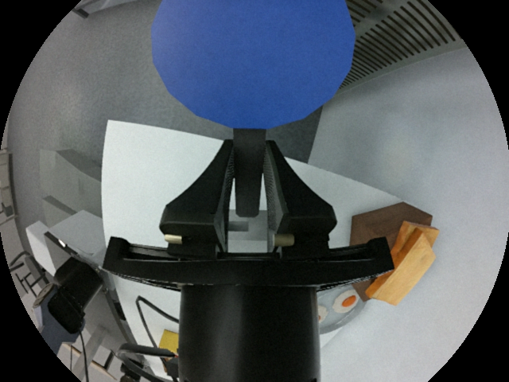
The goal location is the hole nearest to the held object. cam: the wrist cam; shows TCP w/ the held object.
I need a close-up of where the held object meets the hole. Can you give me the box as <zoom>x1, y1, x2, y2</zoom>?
<zoom>200, 160, 300, 260</zoom>
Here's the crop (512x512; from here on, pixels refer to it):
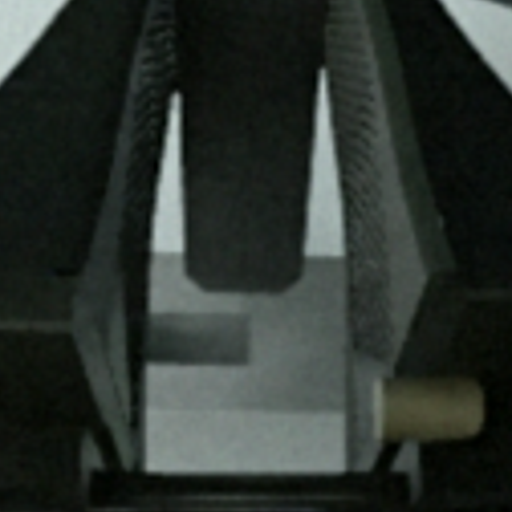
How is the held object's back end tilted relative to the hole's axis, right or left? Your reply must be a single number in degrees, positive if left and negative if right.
+1
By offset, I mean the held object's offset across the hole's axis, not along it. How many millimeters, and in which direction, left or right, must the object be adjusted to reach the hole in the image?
8 mm, left
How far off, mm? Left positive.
-8 mm
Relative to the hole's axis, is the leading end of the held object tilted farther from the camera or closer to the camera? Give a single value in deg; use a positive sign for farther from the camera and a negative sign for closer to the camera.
-4
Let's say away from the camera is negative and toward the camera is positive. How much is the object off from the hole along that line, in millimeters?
-2 mm
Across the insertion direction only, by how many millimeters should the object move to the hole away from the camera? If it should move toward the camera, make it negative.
-2 mm
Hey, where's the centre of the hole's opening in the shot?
[196, 338]
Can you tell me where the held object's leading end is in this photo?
[243, 284]
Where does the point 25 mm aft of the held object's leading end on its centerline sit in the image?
[245, 180]
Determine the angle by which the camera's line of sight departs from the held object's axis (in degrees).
41
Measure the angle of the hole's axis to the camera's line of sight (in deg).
34
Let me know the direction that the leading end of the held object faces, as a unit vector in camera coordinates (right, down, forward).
[-0.04, 0.75, 0.66]
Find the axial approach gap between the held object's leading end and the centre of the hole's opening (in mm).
15
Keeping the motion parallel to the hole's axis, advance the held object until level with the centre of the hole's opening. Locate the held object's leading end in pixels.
[241, 331]
